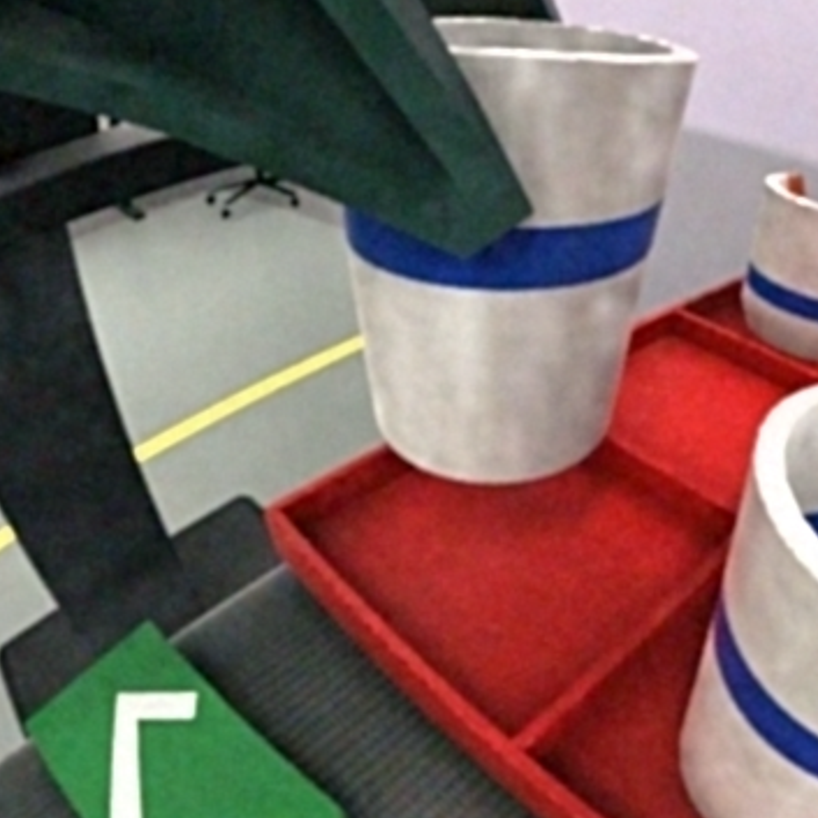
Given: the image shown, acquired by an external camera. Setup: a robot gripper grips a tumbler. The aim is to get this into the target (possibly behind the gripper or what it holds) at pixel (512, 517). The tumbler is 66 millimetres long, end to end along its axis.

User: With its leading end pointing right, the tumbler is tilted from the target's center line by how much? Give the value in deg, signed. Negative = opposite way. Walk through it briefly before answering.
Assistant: Leading end at (493,401)
50 mm back along its center line: (505,136)
If it were straight, that would be at (501,132)
The difference has a component of 4.1 px right
At about 6.64 px/mm, that's 4.1 / 6.64 = 0.6 mm
Its back end leans asin(0.6 / 50) = 1° that way, so its leading end points left
=> -1
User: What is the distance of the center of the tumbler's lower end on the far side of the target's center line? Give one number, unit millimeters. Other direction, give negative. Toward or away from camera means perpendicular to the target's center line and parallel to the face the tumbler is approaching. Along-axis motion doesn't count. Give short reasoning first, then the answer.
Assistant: Leading end at (493,401), target at (512,517)
Gap along the axis ≈ 30.2 mm
Pushed straight in, it lands at (493,518)
Its miss has a component of 1.6 px towards the camera
Scale that way ≈ 3.2 px/mm
Offset = 1.6 / 3.2 = 0.5 mm
=> -0.5
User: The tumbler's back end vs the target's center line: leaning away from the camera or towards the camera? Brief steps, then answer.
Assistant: If it were straight, the tumbler would be seen about 56° from end-on
It's seen about 53° from end-on
Its back end leans 56 - 53 = 3° towards the camera, so its leading end points away from the camera
=> Towards
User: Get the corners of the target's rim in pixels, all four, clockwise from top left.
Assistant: (278,509), (516,384), (747,519), (510,740)
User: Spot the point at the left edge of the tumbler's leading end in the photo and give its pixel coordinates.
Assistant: (377,400)
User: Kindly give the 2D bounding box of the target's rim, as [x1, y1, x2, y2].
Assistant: [278, 384, 747, 740]
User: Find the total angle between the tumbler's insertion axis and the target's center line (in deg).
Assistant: 3°
